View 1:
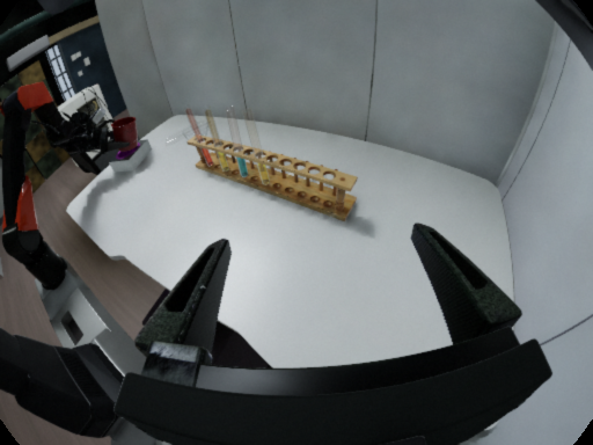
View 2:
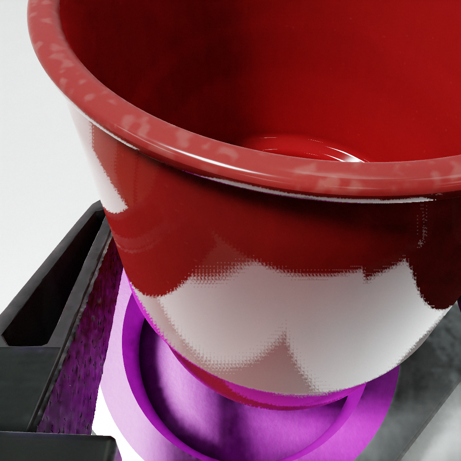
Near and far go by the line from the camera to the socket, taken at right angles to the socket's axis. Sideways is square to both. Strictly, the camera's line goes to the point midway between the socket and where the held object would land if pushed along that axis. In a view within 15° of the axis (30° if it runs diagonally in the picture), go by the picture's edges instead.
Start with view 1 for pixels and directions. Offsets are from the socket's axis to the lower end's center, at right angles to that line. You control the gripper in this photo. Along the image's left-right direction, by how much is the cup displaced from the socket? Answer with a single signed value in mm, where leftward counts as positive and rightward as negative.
-7 mm
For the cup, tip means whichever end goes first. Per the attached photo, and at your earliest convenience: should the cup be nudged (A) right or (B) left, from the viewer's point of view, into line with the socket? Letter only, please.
B
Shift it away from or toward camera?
Away
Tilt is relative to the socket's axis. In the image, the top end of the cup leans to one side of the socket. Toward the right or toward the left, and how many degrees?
Toward the right, 13°
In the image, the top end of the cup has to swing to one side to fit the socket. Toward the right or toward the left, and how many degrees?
Toward the left, 13°
